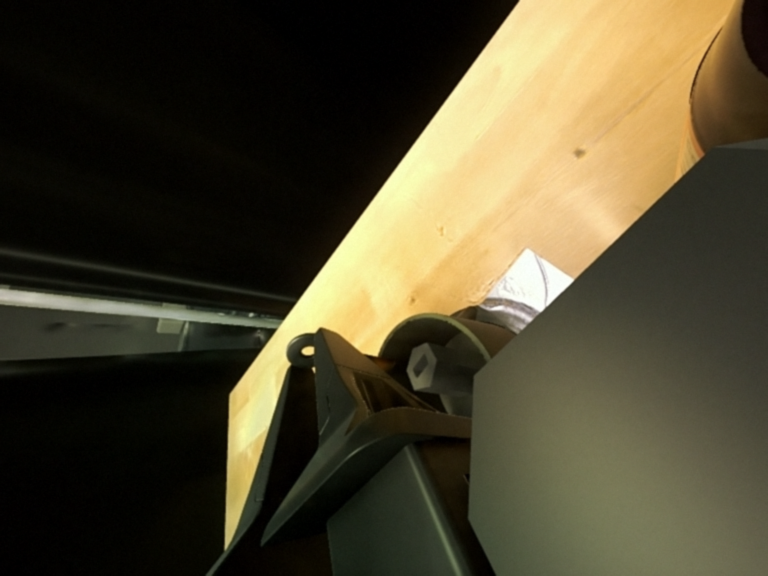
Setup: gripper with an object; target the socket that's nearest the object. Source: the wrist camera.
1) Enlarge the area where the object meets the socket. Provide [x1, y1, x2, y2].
[360, 330, 460, 430]
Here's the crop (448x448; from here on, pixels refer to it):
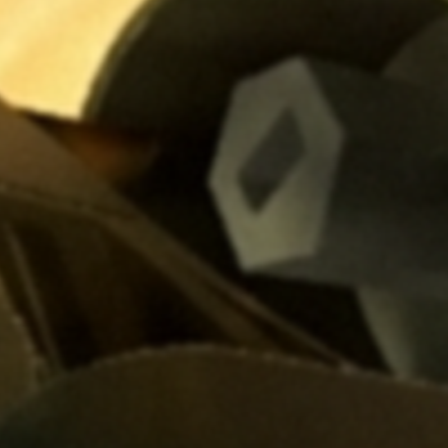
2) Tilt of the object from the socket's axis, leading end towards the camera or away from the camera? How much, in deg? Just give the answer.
Away, 1°
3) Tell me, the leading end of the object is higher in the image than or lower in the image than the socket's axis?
Lower
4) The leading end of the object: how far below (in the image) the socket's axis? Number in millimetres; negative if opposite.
3.0
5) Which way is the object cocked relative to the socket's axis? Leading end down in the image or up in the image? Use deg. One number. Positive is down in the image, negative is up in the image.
0
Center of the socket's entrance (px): (271, 161)
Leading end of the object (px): (149, 164)
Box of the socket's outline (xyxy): [238, 109, 304, 213]
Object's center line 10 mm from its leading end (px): (77, 151)
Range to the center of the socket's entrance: 14.7 cm
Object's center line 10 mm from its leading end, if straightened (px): (76, 150)
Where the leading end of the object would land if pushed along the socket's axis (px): (271, 186)
